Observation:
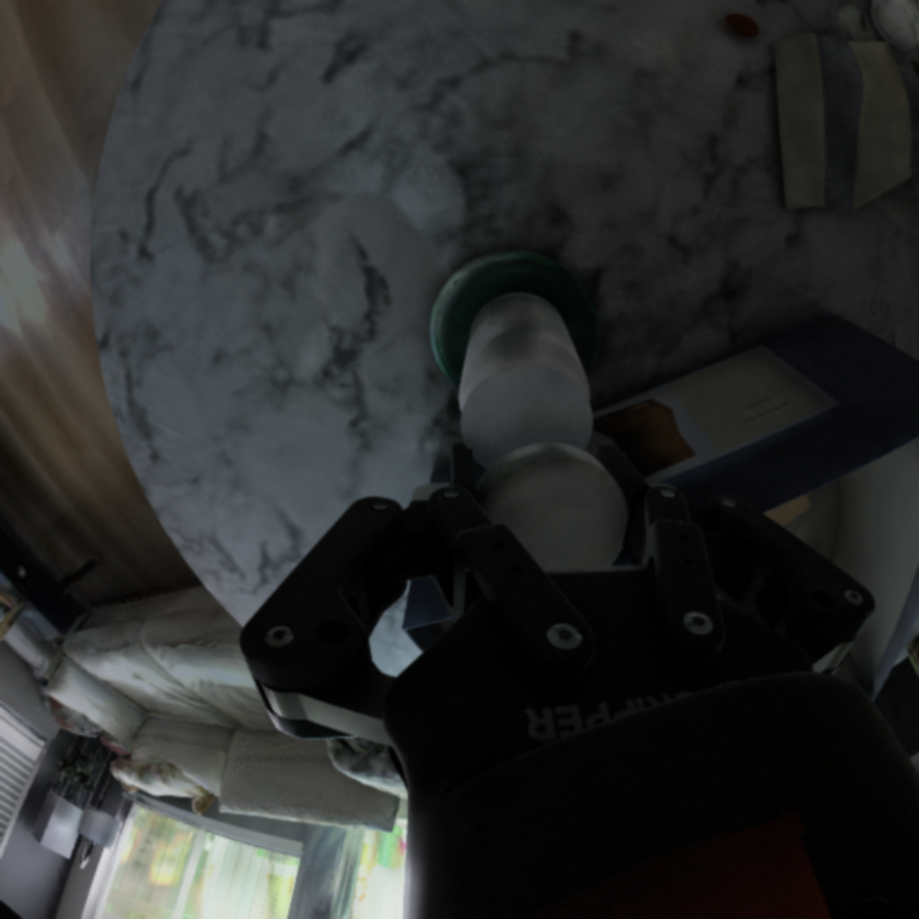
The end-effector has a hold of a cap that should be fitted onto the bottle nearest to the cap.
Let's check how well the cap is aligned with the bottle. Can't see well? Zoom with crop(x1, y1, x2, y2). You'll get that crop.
crop(330, 300, 700, 670)
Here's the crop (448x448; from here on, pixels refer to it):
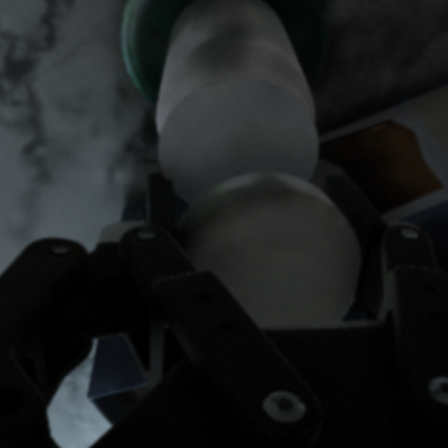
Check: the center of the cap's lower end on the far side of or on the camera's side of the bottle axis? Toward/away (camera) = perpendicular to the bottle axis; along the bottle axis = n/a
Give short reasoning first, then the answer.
Leading end at (259, 259), bottle at (239, 153)
Gap along the axis ≈ 16.3 mm
Pushed straight on, it lands at (255, 222)
Its miss has a component of 70.5 px away from the camera
Scale that way ≈ 2.96 px/mm
Offset = 70.5 / 2.96 = 23.8 mm
So: far side
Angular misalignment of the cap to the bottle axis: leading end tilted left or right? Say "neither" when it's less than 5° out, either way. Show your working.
Leading end at (259, 259)
10 mm back along its center line: (266, 277)
If it were straight, that would be at (261, 284)
The difference has a component of 5.6 px right
At about 3.93 px/mm, that's 5.6 / 3.93 = 1.4 mm
Its tail end leans asin(1.4 / 10) = 8° that way, so its leading end points left
So: left
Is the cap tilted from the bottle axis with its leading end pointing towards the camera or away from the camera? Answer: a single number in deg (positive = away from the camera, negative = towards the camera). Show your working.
If it were straight, the cap would be seen about 41° from end-on
It's seen about 30° from end-on
Its tail end leans 41 - 30 = 11° towards the camera, so its leading end points away from the camera
So: +11
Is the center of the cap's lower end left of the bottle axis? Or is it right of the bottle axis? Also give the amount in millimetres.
2.8 mm right
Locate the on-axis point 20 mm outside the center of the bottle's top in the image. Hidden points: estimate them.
(242, 195)
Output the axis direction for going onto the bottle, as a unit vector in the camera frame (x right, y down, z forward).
[0.08, -0.56, 0.83]
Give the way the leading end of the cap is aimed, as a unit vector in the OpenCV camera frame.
[-0.03, -0.35, 0.93]
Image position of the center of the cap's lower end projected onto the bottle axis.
(241, 186)
